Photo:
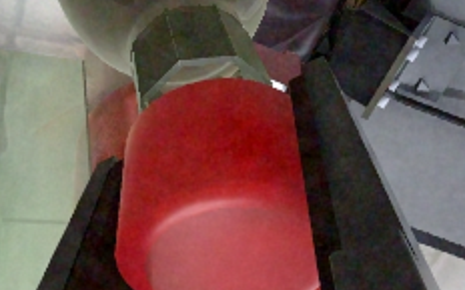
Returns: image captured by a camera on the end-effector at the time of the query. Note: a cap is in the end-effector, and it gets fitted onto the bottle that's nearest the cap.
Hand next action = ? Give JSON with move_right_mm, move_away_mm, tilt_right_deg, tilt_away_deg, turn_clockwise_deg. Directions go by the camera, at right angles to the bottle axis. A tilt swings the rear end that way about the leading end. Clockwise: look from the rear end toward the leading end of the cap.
{"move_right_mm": -0.5, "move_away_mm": 1.4, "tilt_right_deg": 9, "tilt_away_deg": -1, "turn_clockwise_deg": 0}
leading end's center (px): (221, 145)
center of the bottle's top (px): (207, 113)
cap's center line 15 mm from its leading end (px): (228, 217)
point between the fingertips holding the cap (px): (227, 151)
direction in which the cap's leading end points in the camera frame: [-0.08, -0.58, 0.81]
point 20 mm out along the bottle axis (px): (232, 190)
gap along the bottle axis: 11 mm
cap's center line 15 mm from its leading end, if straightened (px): (242, 212)
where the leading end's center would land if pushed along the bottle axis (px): (208, 106)
